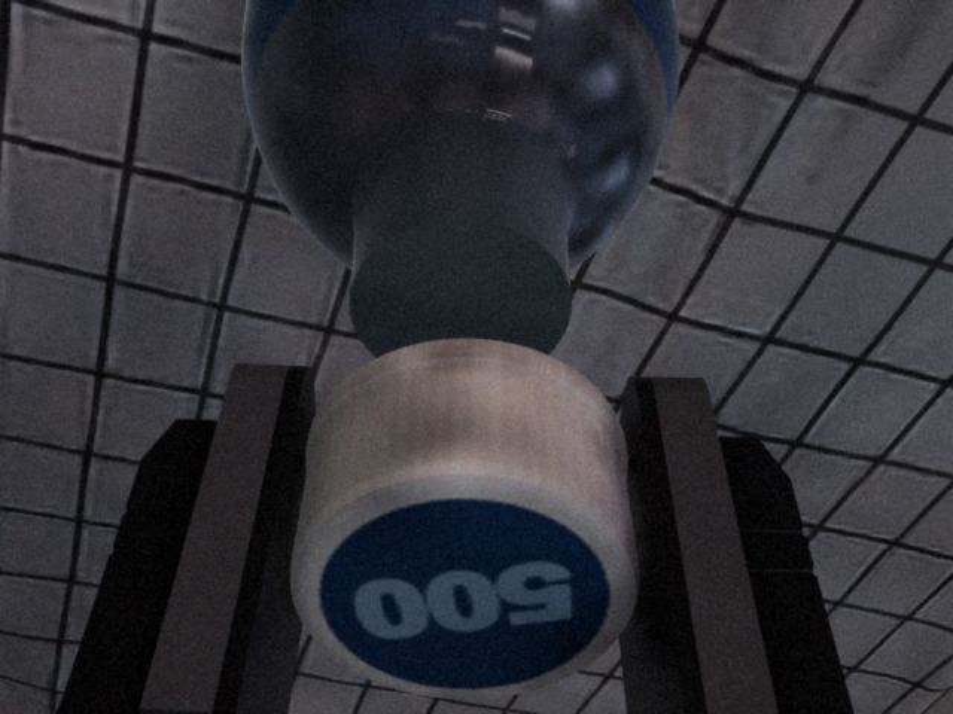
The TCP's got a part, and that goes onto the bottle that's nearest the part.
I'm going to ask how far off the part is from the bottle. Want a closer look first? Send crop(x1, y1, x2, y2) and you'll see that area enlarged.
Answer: crop(250, 150, 810, 710)
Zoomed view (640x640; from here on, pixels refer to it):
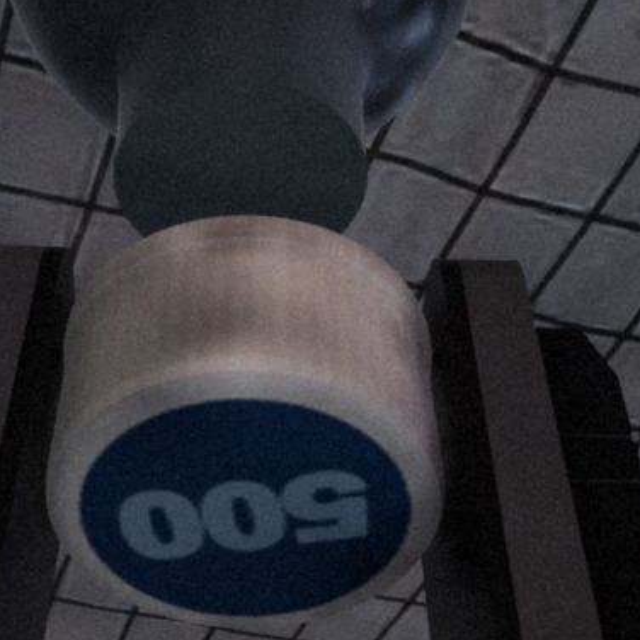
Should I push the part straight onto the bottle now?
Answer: Not yet. Tilt the part's tail end 6° away from the viewer, pivoting on its leading end. Then push it straight on.
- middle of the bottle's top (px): [240, 181]
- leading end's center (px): [247, 359]
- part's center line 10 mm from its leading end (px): [246, 446]
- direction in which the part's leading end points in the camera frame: [0.00, -0.61, 0.79]
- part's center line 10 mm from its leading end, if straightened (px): [247, 454]
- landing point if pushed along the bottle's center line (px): [246, 183]
